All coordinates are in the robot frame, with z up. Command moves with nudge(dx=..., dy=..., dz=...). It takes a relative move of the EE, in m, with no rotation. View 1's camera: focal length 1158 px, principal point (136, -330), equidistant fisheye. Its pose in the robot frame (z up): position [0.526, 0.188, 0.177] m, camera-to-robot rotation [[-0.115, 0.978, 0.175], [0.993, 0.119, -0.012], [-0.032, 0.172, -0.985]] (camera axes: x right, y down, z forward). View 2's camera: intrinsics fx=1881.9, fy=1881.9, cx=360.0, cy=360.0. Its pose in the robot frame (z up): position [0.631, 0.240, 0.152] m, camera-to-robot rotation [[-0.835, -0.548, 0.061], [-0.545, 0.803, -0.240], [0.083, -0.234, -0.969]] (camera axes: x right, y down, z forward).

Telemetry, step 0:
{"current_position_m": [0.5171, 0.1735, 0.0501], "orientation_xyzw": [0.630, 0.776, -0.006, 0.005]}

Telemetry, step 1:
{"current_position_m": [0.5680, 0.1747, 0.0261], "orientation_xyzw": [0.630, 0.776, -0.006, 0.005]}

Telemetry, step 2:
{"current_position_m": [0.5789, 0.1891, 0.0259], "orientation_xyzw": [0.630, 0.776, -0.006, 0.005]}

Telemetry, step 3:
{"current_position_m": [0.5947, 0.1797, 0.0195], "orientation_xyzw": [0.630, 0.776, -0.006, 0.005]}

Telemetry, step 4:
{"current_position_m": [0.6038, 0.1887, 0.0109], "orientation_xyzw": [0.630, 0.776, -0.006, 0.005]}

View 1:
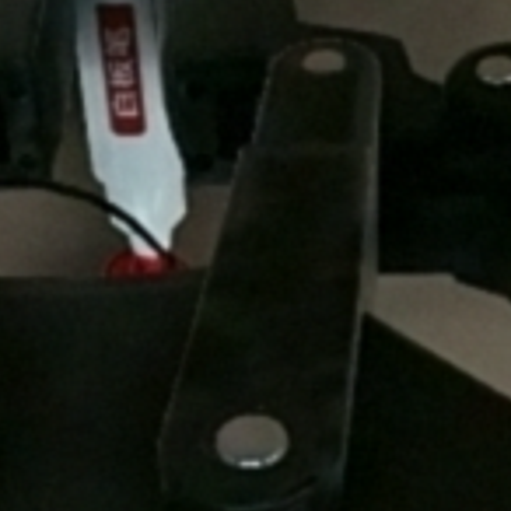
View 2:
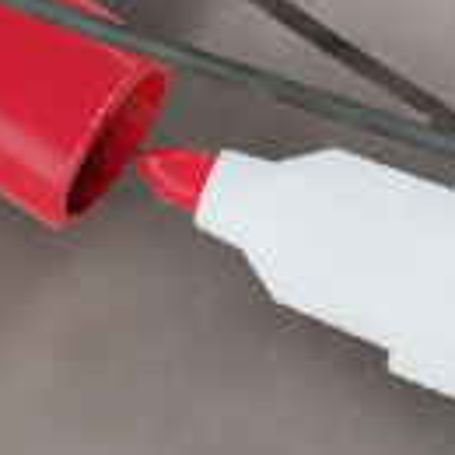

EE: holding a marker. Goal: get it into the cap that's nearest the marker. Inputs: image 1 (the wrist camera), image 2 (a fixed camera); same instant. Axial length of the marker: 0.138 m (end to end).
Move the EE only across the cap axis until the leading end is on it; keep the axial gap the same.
nudge(dx=0.0000, dy=-0.0005, dz=-0.0017)

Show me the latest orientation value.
[0.630, 0.776, -0.006, 0.005]
